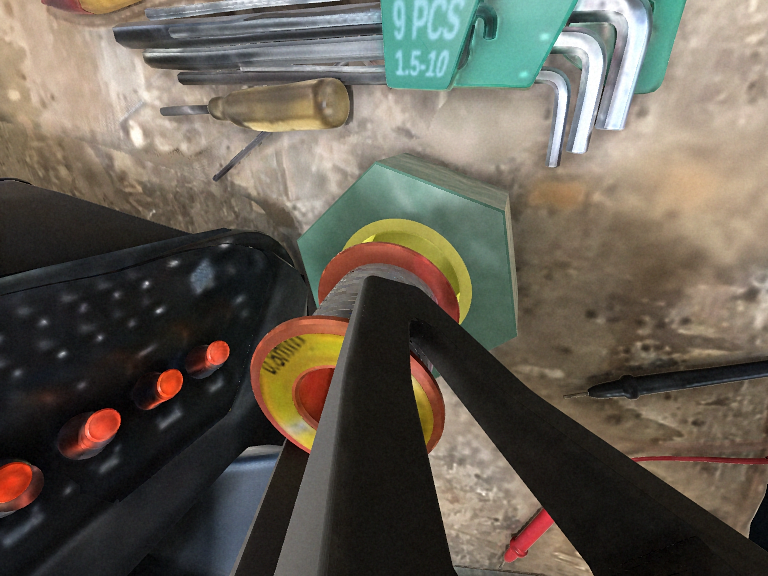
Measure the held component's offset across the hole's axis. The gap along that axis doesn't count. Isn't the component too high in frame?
Yes

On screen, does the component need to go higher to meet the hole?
No

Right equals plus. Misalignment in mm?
4.6 mm

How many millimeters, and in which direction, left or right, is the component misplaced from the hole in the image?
4.6 mm, right

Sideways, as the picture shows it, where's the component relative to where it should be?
Too far right

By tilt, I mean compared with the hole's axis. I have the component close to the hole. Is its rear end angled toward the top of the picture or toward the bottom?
Bottom

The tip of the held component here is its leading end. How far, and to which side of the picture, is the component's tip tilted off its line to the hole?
4° to the left

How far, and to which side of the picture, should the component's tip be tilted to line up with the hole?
4° to the right
